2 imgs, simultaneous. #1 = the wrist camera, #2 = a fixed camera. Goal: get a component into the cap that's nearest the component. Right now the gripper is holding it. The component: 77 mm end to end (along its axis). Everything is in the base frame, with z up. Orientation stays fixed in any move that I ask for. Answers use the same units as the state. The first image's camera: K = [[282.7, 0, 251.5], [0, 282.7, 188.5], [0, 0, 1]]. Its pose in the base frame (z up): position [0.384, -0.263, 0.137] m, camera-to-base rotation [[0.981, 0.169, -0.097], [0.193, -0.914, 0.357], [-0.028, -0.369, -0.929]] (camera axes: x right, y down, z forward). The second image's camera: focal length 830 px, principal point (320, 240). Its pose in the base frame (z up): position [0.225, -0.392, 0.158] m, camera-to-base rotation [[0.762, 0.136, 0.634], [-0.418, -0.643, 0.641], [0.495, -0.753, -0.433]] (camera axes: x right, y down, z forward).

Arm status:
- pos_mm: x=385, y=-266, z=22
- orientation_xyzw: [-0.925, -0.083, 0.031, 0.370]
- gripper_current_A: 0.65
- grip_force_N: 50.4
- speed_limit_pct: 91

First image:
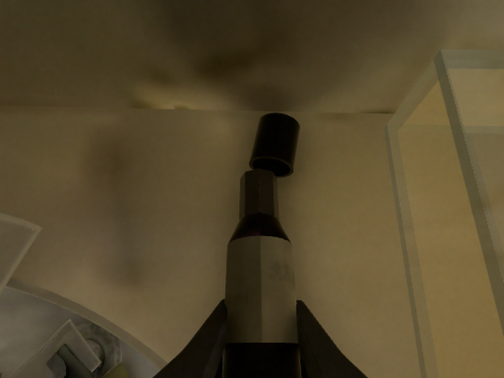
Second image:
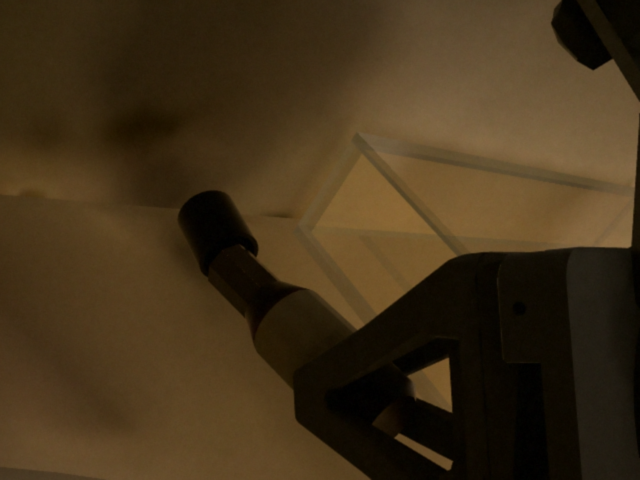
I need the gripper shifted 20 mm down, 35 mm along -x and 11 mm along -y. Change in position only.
x=-35, y=-11, z=-20
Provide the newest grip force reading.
50.4 N
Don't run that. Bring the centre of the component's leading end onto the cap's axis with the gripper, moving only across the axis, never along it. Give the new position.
x=389, y=-266, z=20
